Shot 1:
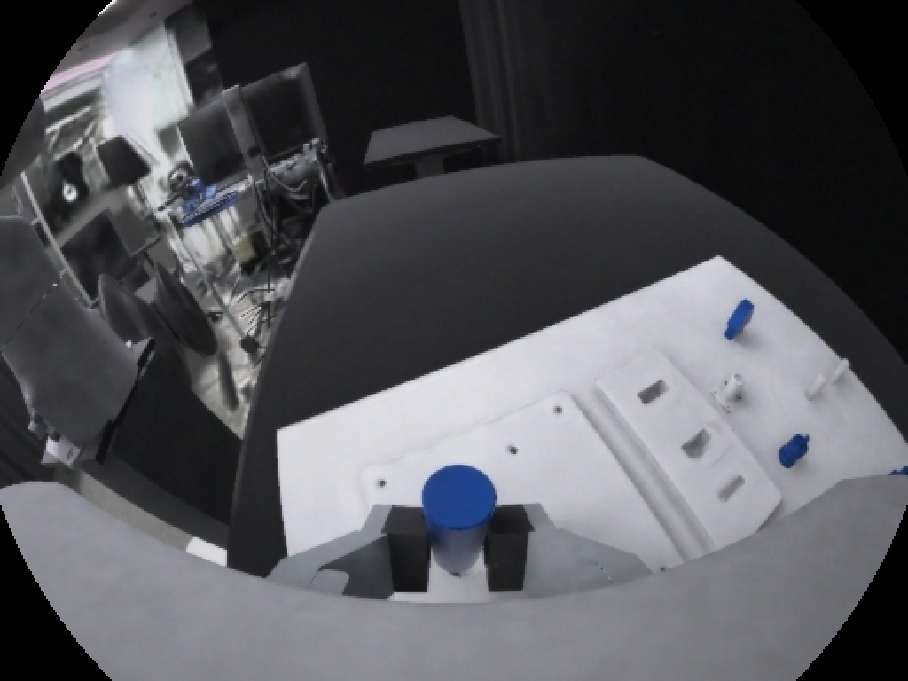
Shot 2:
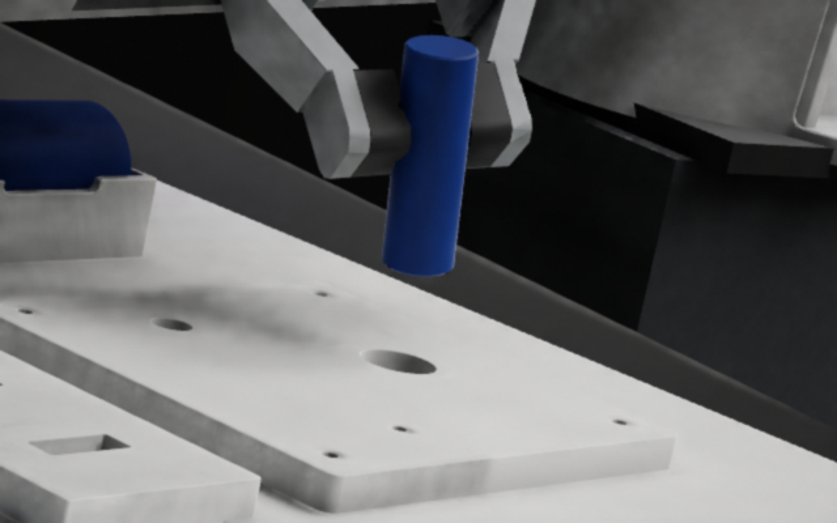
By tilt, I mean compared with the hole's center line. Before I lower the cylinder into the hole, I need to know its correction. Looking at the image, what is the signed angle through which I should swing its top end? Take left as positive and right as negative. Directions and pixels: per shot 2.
-5°
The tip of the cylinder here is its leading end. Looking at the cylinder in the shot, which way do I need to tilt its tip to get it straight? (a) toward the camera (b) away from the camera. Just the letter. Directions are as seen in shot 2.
a
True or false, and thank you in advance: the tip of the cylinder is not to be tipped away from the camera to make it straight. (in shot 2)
True
